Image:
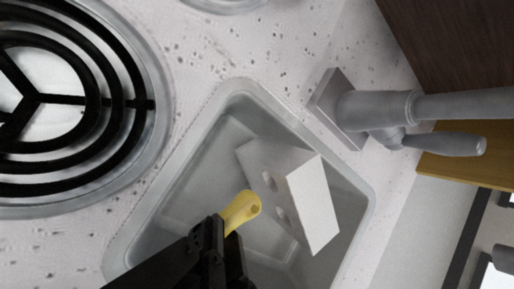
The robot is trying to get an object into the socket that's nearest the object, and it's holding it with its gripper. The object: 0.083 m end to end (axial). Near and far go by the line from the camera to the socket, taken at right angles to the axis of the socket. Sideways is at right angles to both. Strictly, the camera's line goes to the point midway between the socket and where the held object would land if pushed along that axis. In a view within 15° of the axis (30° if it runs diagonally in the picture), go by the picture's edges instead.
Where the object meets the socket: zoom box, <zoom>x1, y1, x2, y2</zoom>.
<zoom>200, 160, 300, 260</zoom>
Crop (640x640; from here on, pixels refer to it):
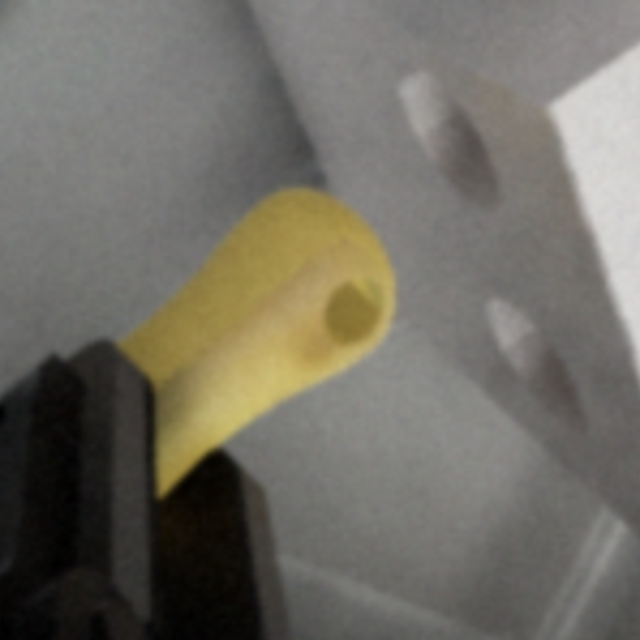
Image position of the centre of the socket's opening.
(446, 137)
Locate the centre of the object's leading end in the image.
(369, 228)
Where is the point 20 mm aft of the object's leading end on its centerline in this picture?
(243, 333)
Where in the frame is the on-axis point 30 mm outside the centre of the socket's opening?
(269, 254)
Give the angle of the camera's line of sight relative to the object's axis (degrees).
82°
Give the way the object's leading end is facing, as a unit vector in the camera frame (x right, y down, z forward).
[0.77, -0.56, 0.30]
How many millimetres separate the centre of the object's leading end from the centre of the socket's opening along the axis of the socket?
20 mm
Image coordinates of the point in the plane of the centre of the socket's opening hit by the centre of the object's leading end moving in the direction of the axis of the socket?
(489, 147)
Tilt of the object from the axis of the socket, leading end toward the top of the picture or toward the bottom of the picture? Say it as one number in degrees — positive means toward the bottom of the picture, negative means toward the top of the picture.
-5
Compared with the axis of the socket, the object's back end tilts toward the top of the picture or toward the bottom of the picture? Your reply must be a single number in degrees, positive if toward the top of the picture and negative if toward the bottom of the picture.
-5
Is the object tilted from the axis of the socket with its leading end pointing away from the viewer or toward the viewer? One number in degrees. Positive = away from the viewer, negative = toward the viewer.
-5
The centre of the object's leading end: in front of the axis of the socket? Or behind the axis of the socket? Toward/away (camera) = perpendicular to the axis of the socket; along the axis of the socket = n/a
in front
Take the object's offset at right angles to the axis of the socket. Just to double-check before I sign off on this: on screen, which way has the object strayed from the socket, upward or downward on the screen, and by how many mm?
Downward, 4 mm
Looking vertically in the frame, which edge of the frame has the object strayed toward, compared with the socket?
The bottom edge
